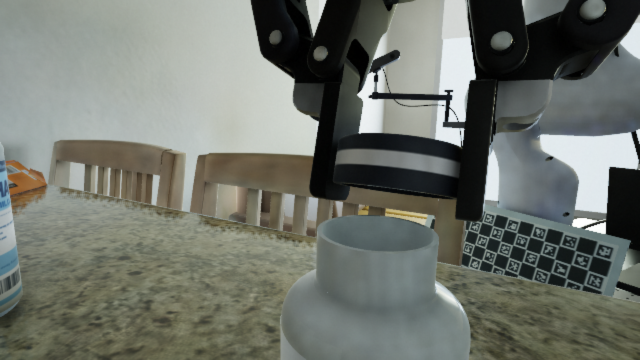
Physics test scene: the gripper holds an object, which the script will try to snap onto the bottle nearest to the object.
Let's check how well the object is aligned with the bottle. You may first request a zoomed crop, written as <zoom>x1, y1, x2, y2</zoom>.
<zoom>250, 100, 510, 360</zoom>
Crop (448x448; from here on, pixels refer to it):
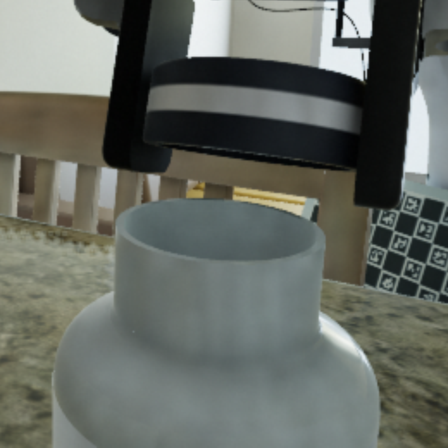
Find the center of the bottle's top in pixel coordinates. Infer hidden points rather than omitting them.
x=217, y=225
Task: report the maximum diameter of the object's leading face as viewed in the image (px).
227 px
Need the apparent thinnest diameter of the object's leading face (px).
9 px
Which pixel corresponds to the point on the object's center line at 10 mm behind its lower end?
x=257, y=103
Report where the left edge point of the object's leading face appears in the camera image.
x=143, y=142
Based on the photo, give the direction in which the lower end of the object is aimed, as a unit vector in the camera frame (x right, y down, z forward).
[-0.14, 0.99, -0.04]
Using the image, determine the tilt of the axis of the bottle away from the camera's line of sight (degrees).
72°
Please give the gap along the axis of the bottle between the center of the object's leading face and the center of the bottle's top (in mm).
7.2 mm
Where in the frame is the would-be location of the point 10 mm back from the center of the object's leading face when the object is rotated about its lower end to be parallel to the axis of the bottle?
x=253, y=102
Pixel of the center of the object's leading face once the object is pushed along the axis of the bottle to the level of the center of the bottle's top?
x=247, y=195
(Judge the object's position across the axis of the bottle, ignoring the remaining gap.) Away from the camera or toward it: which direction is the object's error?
Away from the camera.
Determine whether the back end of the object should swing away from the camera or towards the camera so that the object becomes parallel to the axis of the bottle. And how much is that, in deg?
Towards, 13°
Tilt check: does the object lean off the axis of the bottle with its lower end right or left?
Left
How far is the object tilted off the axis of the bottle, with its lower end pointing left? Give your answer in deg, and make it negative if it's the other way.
4
